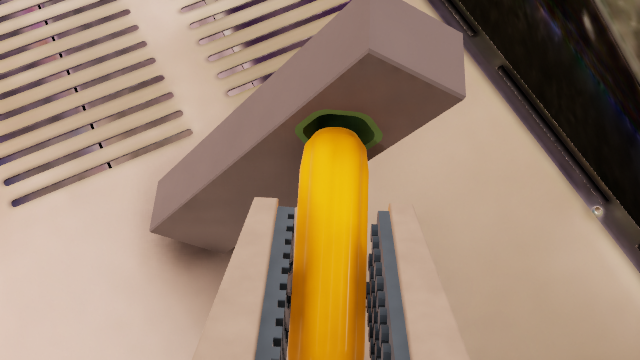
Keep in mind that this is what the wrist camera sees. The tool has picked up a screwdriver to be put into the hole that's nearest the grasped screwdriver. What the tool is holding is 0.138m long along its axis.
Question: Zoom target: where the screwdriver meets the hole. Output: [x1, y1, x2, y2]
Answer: [190, 0, 550, 360]
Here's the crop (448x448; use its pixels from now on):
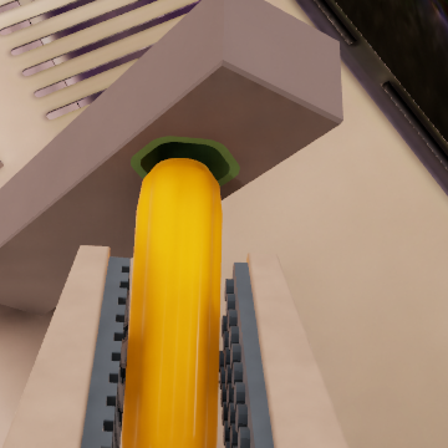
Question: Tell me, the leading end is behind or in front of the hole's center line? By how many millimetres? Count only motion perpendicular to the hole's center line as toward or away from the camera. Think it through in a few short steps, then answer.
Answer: Leading end at (181, 168), hole at (185, 166)
Gap along the axis ≈ 0.4 mm
Pushed straight in, it lands at (181, 166)
Its miss has a component of 0.6 px away from the viewer
Scale that way ≈ 3.33 px/mm
Offset = 0.6 / 3.33 = 0.2 mm
So: 0.2 mm behind
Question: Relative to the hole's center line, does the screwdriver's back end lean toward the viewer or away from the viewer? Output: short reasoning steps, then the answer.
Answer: If it were straight, the screwdriver would be seen about 58° from end-on
It's seen about 62° from end-on
Its back end leans 62 - 58 = 4° away from the viewer, so its leading end points toward the viewer
So: away
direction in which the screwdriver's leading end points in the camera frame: [0.05, -0.91, 0.42]
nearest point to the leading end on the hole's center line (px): (185, 168)
